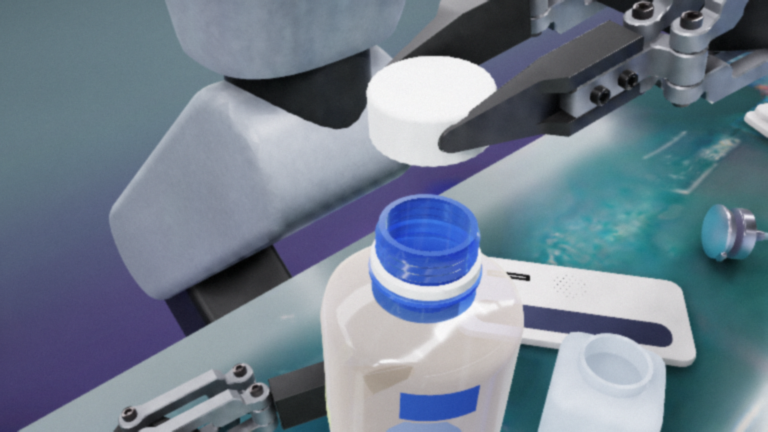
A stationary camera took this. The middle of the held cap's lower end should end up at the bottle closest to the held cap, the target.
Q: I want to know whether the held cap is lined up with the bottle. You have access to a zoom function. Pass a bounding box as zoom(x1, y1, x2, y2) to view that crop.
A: zoom(290, 90, 540, 340)
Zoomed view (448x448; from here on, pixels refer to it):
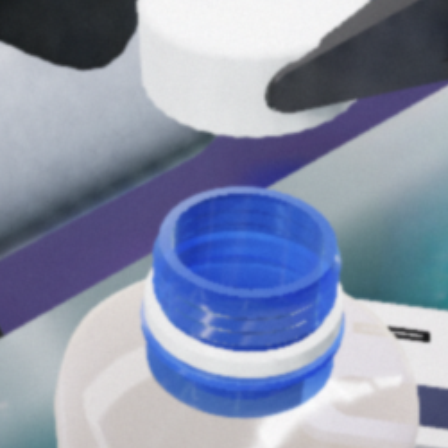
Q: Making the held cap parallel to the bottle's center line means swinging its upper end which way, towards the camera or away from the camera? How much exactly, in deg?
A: Away, 2°
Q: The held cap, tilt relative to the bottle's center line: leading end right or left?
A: Right
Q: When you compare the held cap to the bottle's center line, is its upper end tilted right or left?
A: Left
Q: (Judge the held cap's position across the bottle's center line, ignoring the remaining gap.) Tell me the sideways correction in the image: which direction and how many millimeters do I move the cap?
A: Right, 1.2 mm
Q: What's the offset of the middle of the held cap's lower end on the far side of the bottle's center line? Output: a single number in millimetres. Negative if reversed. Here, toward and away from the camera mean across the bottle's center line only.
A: 13.3
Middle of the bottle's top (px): [247, 238]
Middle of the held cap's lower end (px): [253, 72]
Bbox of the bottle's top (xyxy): [160, 186, 336, 296]
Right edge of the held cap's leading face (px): [366, 73]
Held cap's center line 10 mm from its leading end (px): [253, 19]
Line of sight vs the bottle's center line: 52°
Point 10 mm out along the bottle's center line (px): [251, 190]
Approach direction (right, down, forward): [-0.02, 0.79, 0.61]
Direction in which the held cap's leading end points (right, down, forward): [0.05, 0.76, 0.64]
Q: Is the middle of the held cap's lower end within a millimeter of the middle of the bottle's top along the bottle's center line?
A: No
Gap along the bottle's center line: 24.4 mm
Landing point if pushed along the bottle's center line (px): [244, 191]
